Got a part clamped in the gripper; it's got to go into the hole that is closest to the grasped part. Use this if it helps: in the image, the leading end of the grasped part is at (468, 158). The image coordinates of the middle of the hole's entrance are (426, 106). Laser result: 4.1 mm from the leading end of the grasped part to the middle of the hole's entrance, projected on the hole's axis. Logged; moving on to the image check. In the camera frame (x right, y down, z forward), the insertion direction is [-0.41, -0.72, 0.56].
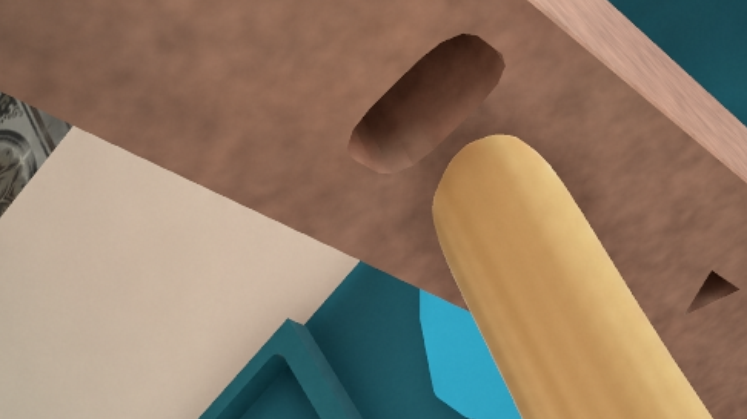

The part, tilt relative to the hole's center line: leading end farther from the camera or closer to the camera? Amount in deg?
7 degrees farther
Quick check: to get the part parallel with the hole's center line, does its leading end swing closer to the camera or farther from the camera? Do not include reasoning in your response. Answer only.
closer
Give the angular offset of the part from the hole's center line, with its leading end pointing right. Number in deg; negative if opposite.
2
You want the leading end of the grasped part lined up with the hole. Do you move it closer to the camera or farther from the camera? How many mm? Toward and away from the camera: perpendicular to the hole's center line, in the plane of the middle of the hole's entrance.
2.8 mm closer
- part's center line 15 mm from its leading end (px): (541, 290)
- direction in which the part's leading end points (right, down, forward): [-0.35, -0.68, 0.65]
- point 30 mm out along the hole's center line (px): (607, 410)
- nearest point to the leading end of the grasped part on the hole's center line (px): (447, 141)
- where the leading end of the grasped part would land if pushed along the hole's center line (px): (447, 123)
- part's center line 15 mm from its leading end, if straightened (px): (554, 300)
